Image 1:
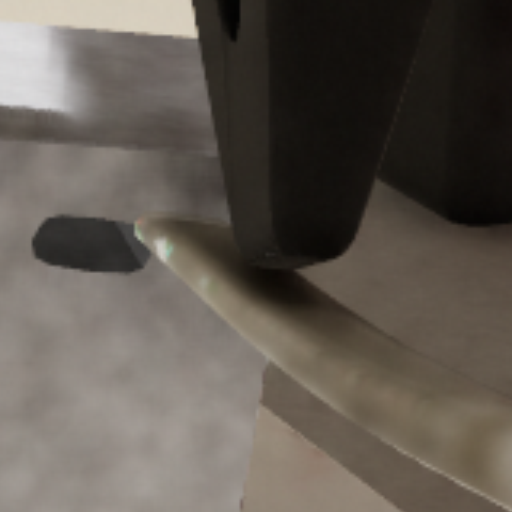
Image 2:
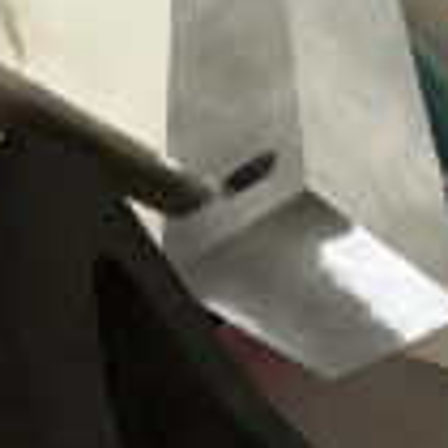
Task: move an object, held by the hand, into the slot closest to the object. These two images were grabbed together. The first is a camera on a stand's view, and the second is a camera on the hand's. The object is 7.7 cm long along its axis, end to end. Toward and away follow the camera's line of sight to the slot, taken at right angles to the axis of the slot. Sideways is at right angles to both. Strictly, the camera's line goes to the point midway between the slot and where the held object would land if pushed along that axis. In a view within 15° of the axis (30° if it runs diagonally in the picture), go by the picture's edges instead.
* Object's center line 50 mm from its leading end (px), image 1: (429, 392)
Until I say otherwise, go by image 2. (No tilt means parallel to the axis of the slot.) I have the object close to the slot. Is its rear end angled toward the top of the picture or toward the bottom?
Bottom
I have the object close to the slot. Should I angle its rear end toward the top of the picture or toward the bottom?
Top
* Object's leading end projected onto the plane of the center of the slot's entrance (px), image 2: (212, 212)
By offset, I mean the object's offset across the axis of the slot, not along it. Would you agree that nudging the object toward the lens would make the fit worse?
No
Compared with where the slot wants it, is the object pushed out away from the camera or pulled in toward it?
Pushed out
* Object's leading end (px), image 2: (200, 204)
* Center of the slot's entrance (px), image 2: (248, 175)
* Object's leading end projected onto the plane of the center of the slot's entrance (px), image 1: (175, 220)
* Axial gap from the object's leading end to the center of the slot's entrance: 2.2 mm
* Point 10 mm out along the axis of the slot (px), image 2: (191, 133)
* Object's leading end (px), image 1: (181, 229)
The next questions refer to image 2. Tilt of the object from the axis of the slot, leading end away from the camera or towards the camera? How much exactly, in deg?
Away, 5 degrees
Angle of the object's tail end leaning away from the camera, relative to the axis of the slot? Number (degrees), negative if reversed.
-5
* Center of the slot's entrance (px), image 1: (92, 244)
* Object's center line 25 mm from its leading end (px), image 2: (35, 127)
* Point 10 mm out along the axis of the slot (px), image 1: (117, 290)
